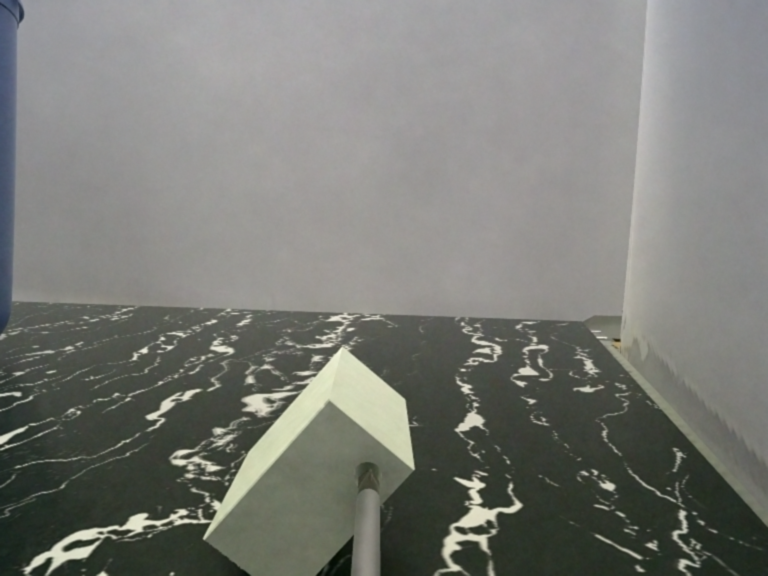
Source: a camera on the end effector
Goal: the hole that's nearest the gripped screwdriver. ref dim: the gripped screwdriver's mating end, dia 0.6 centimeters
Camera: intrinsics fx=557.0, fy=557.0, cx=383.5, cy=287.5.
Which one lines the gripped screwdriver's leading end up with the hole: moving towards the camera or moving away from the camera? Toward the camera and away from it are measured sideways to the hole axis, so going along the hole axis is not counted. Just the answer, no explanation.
away
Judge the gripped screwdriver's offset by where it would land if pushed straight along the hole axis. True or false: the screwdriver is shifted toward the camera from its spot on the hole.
True
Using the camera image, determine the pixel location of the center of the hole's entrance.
[367, 475]
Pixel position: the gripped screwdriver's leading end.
[369, 471]
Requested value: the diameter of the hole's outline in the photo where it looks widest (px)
29 px
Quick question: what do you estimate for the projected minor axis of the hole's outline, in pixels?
27 px
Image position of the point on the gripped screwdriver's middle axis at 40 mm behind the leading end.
[366, 556]
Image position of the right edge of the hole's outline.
[381, 476]
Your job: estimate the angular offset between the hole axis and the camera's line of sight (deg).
27°
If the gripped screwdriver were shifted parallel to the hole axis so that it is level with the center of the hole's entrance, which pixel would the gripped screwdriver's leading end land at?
[369, 468]
